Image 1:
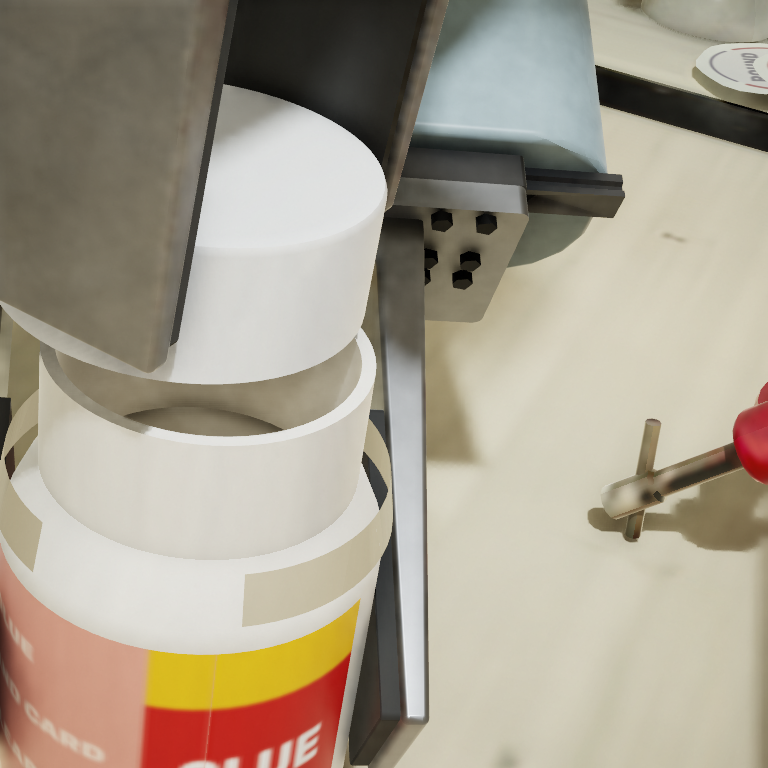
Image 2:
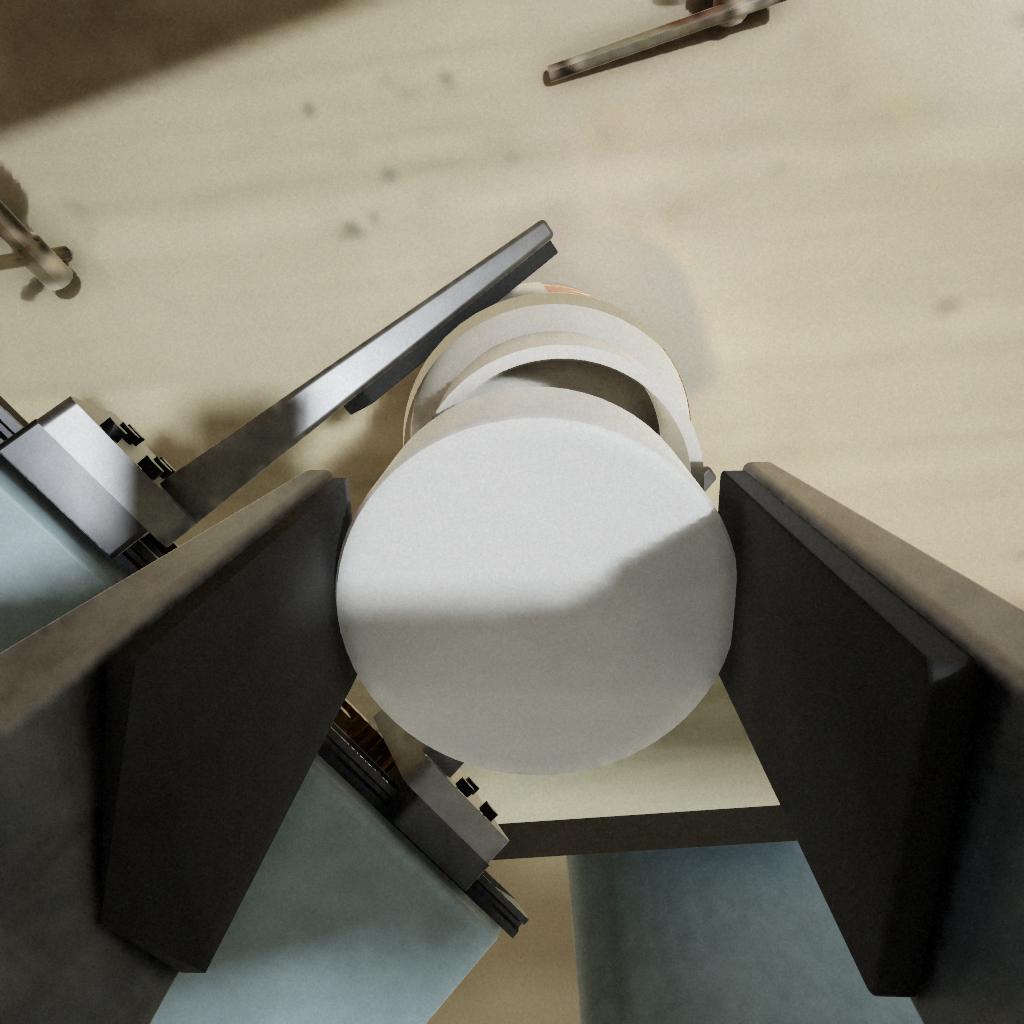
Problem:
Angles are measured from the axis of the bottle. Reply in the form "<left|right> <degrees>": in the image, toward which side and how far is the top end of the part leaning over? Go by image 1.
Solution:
right 1.8
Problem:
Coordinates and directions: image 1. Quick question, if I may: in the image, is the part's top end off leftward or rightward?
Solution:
It is off 1.8° rightward.
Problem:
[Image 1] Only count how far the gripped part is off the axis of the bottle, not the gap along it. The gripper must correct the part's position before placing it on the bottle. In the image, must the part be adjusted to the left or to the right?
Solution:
To the right
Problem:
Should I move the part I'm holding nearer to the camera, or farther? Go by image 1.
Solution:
I should move it nearer.
